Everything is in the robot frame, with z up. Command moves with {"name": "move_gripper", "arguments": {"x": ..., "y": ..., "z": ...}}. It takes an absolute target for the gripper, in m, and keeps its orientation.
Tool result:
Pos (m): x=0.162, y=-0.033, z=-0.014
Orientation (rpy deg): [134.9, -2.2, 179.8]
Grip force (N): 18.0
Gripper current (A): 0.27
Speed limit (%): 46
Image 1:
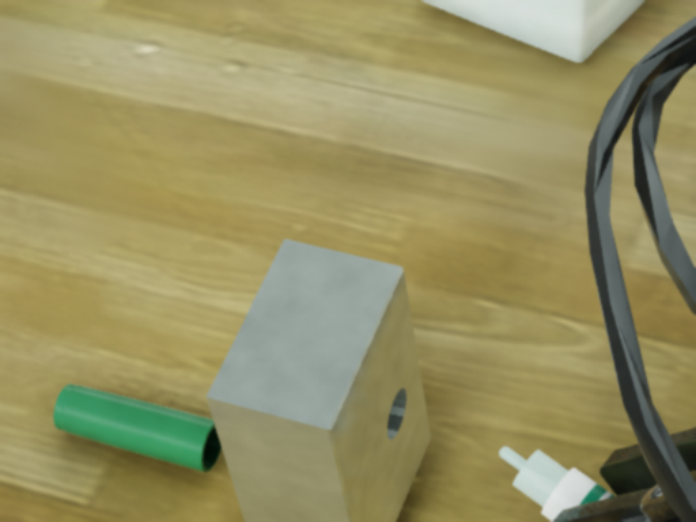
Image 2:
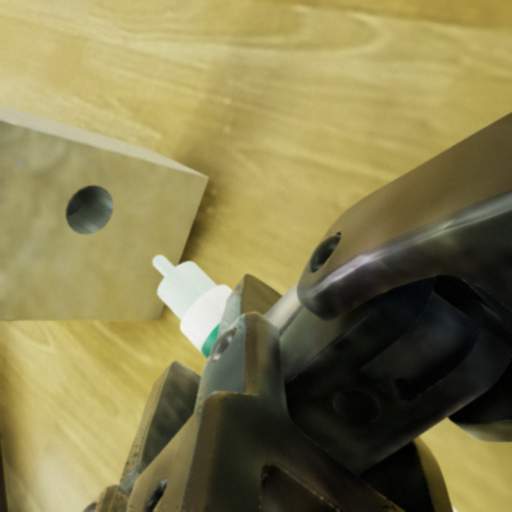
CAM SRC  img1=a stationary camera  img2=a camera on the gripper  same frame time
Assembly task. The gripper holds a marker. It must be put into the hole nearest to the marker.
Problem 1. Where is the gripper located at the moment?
x=0.162, y=-0.033, z=-0.014
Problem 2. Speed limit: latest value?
46%
